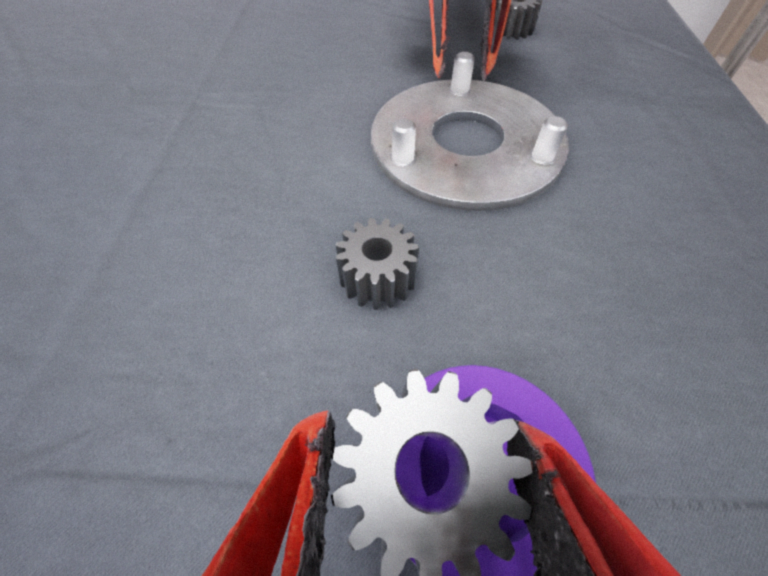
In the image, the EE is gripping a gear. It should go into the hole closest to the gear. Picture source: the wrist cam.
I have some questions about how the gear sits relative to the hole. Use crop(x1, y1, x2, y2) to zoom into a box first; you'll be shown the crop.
crop(160, 146, 590, 576)
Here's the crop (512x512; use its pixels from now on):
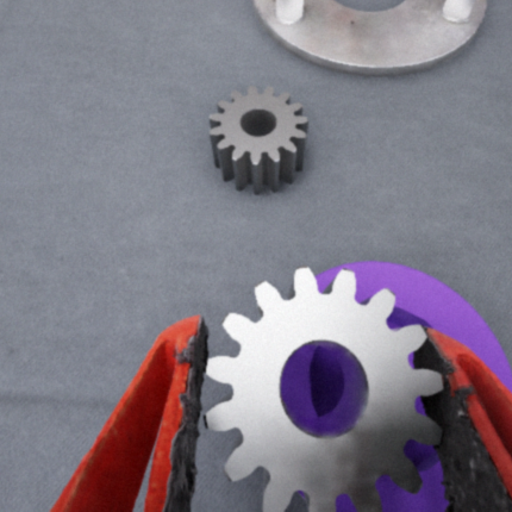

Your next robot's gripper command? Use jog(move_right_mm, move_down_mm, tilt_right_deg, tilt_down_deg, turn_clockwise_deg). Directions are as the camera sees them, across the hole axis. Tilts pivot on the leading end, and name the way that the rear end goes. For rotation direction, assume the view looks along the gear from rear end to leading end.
jog(23.1, -3.3, 0, -11, 0)
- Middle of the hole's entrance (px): (387, 382)
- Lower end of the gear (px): (310, 380)
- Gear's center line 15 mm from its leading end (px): (317, 383)
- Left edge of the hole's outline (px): (309, 382)
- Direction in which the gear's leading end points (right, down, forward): [0.00, 0.38, 0.93]
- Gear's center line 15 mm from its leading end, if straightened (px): (316, 368)
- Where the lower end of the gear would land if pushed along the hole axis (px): (304, 395)
